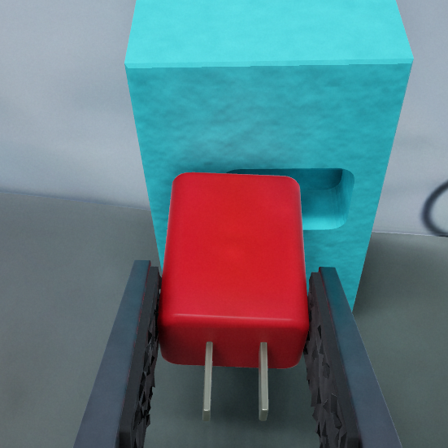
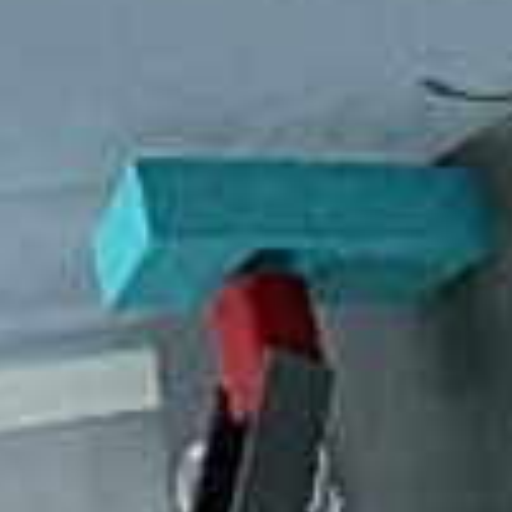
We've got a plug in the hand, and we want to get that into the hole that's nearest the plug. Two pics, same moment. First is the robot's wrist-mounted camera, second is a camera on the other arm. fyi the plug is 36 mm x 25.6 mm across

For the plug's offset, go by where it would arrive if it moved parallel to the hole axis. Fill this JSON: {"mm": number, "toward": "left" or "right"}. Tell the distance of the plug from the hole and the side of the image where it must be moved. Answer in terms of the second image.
{"mm": 8.4, "toward": "right"}

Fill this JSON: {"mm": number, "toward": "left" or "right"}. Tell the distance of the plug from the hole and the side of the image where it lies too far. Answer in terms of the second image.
{"mm": 8.4, "toward": "left"}

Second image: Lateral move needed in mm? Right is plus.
8.4 mm

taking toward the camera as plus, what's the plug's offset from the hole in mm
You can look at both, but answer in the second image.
-12.8 mm
